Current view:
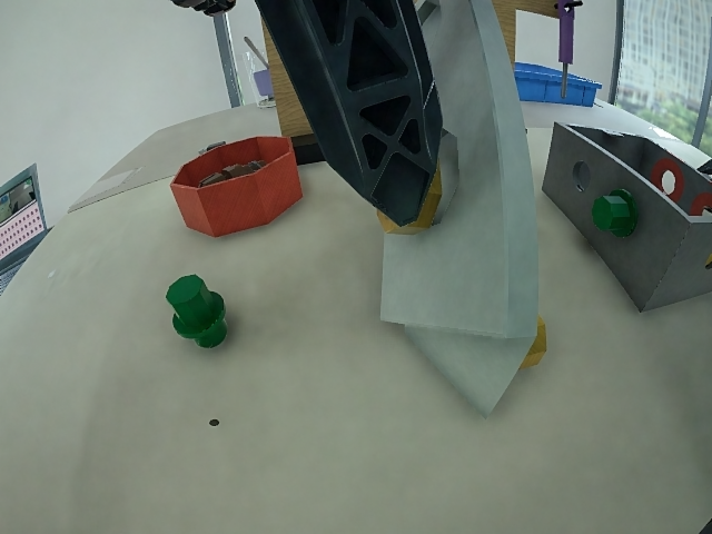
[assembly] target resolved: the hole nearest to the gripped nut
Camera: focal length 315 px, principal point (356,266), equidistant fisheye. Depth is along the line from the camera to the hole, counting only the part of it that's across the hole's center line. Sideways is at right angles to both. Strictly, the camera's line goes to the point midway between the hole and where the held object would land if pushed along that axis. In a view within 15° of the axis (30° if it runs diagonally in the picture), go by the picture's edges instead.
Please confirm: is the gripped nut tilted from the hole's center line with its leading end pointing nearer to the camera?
Yes
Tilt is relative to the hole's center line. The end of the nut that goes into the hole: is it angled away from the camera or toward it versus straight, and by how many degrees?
Toward the camera, 2°
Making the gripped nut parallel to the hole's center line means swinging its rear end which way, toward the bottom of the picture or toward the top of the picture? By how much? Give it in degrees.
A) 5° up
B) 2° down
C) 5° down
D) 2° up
A
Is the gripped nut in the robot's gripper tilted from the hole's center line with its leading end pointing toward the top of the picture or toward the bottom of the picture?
Up
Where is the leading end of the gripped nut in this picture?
(419,190)
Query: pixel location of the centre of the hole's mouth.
(427,177)
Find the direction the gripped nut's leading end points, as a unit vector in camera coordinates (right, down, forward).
[0.96, 0.03, 0.27]
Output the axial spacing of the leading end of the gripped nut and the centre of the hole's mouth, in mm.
1.6
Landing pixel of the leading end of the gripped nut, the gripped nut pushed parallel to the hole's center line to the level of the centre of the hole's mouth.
(424,191)
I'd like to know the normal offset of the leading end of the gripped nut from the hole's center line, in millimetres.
4.6
